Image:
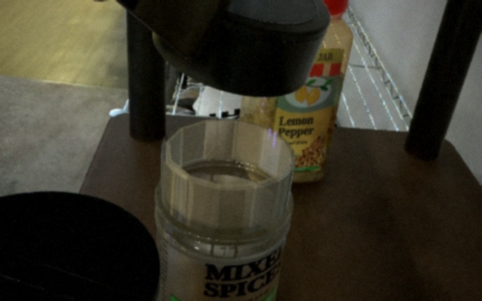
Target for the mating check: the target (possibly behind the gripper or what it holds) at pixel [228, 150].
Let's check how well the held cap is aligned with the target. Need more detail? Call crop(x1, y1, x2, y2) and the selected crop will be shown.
crop(100, 0, 360, 260)
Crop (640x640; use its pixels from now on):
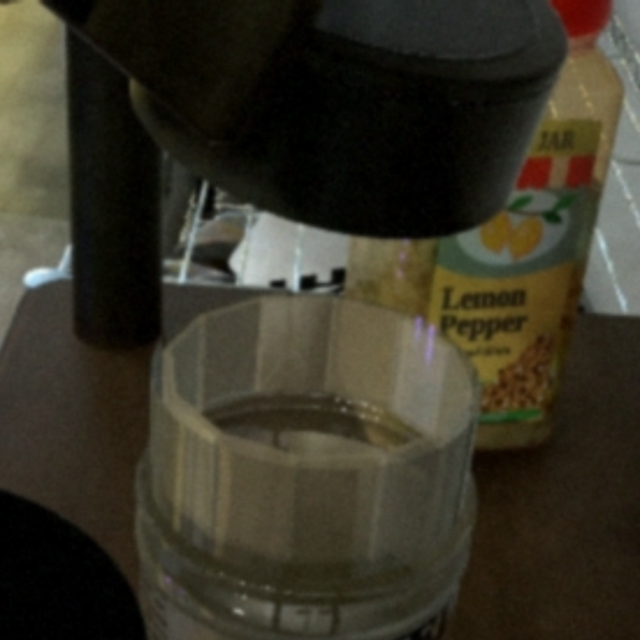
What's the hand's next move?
Swing the held cap's tail end 10.5 degrees left and 6.1 degrees away from the camera, pivoting on its bottom. Shift the held cap 2 mm right. Then slide it straight on.
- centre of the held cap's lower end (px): [326, 125]
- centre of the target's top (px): [318, 370]
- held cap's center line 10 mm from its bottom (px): [345, 60]
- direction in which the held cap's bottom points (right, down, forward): [-0.27, 0.76, 0.60]
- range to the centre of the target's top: 19.8 cm
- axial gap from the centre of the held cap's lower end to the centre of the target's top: 39 mm
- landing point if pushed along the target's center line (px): [306, 368]
